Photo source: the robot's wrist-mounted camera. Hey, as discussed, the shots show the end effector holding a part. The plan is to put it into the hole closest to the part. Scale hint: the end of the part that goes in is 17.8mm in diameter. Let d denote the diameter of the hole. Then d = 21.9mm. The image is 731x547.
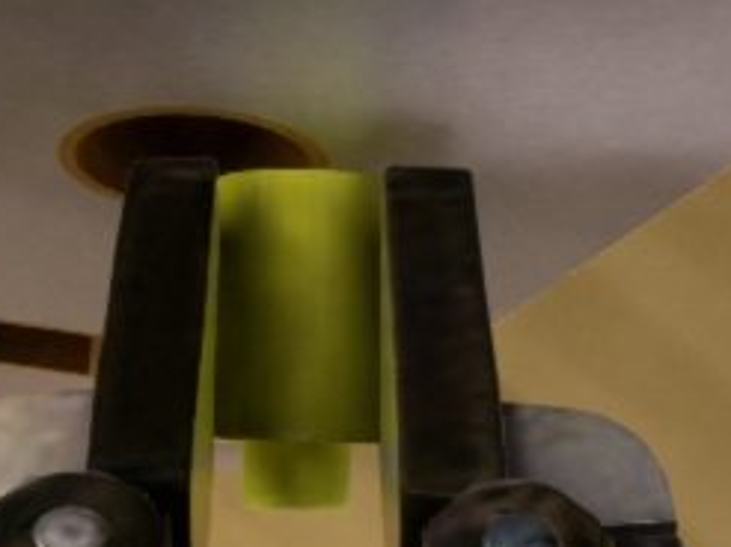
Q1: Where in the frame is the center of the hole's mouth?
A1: [194, 163]
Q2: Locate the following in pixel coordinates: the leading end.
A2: [302, 181]
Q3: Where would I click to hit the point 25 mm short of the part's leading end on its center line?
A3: [297, 473]
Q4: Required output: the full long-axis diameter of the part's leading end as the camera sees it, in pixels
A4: 170 px
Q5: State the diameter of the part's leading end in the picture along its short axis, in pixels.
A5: 24 px
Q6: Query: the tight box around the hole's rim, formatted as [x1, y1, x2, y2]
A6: [74, 114, 313, 207]
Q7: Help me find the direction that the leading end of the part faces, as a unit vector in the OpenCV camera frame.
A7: [0.02, -0.98, 0.17]
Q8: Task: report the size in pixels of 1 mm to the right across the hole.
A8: 10.9
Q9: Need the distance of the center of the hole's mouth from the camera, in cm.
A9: 18.3 cm
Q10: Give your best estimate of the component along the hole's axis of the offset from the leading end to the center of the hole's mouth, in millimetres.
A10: 4 mm
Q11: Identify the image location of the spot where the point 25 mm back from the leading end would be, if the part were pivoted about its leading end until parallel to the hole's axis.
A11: [289, 463]
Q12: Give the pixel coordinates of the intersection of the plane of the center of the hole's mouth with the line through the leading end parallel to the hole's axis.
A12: [304, 136]
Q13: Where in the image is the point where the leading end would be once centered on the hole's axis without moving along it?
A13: [191, 207]
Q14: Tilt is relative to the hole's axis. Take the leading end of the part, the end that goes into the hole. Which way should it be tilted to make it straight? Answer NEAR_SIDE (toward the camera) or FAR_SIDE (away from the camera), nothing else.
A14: FAR_SIDE
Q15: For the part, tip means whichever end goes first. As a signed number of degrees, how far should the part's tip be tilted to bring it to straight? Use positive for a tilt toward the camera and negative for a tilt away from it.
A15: -14°
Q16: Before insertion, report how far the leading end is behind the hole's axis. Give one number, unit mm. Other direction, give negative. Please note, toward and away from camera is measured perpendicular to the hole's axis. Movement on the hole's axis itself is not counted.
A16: -8
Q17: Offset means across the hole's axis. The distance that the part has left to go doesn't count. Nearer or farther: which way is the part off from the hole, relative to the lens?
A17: Nearer
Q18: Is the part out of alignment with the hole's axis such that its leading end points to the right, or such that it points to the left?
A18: Left
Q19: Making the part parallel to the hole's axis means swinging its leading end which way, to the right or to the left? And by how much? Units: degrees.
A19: Right, 2 degrees
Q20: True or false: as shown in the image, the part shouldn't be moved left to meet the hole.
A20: False
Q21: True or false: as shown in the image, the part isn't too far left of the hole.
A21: True
